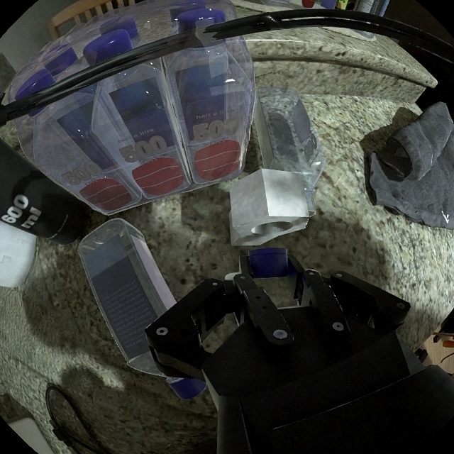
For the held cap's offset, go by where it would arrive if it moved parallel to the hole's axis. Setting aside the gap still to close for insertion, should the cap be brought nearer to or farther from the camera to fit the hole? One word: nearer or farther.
nearer
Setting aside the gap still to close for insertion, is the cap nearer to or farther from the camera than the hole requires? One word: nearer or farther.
farther
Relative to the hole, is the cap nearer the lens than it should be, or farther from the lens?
Farther
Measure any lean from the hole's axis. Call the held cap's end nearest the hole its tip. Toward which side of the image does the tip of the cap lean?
Right
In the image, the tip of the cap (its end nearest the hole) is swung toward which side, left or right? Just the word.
right
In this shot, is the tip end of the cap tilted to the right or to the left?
It's tilted to the right.
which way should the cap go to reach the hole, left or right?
right
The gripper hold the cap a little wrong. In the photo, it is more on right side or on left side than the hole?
Left side
